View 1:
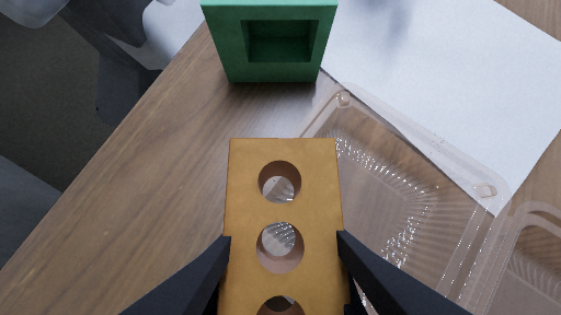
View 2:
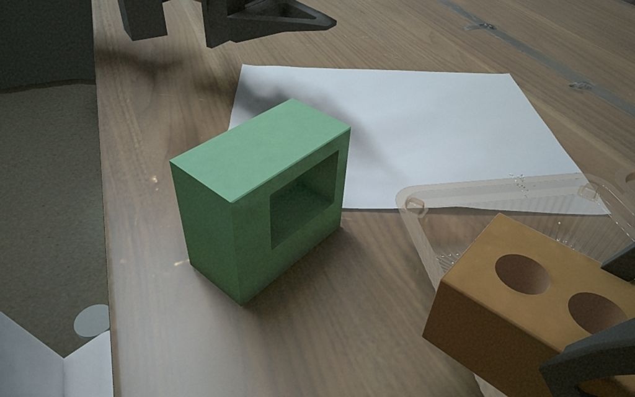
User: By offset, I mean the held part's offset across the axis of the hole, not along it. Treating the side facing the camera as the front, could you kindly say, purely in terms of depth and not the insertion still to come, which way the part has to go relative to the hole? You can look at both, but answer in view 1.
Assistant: Toward the back

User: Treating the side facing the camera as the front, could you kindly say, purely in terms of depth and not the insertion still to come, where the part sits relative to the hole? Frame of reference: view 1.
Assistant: In front of it

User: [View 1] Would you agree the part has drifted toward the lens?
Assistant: Yes
